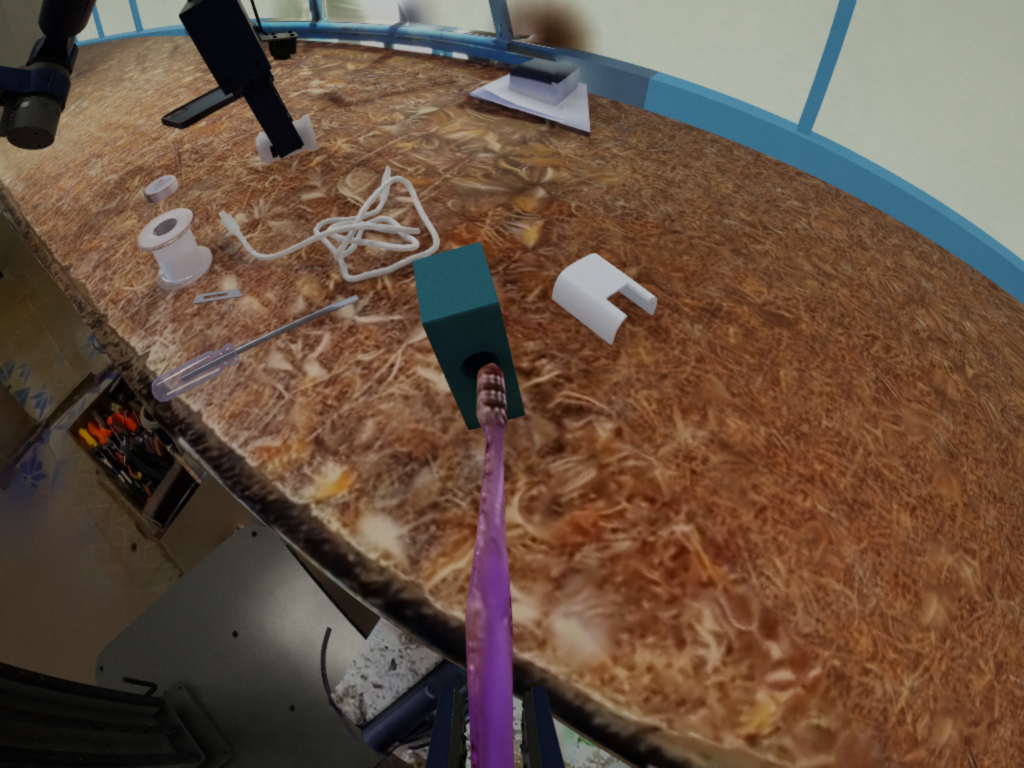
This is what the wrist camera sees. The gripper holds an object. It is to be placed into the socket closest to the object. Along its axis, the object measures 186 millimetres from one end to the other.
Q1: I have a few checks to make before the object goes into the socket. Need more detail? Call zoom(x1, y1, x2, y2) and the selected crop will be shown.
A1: zoom(440, 330, 590, 480)
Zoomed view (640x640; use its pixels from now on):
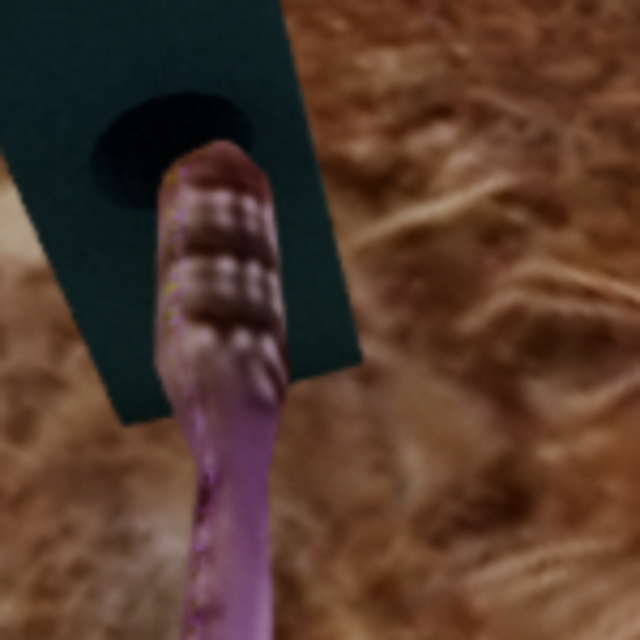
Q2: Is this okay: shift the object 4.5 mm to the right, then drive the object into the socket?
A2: No. That move goes the wrong way. Tilt the object's tail end 11° to the right and 7° away from the viewer, pivoting on its leading end. Shift the object 4.5 mm to the left. Then slide it straight in.
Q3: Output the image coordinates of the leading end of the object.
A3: [216, 165]
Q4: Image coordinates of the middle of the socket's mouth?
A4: [168, 153]
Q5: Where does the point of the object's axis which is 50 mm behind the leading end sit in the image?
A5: [216, 583]
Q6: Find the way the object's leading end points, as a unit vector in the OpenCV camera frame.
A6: [-0.03, -0.76, 0.65]
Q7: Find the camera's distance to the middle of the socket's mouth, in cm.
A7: 22.4 cm
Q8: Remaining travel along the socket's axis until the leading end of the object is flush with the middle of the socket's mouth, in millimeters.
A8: 4.3 mm
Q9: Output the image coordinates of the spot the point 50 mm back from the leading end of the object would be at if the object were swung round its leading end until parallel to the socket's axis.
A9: [330, 596]
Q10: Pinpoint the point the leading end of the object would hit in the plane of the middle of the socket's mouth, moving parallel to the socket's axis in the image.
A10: [208, 133]
